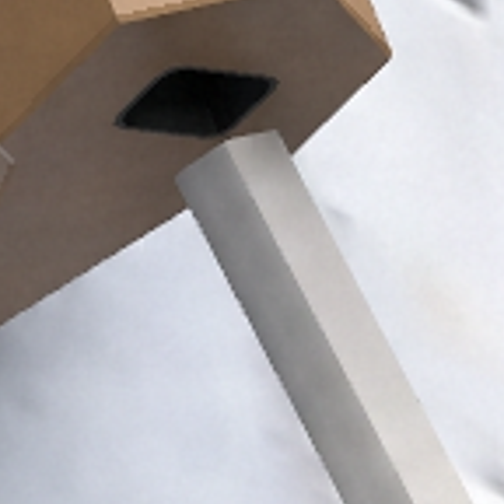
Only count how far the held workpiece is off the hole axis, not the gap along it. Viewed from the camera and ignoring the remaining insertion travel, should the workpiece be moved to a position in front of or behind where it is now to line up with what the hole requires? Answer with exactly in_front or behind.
in_front
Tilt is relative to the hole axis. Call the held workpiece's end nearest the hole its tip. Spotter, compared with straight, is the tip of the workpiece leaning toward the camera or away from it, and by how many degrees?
Toward the camera, 13°
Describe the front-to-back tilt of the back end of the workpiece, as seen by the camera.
Leaning away from the camera
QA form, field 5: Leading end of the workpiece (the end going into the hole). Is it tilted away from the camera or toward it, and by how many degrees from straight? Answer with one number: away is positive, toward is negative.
-13°
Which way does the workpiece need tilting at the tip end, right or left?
Right
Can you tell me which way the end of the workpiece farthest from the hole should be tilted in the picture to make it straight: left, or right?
Left
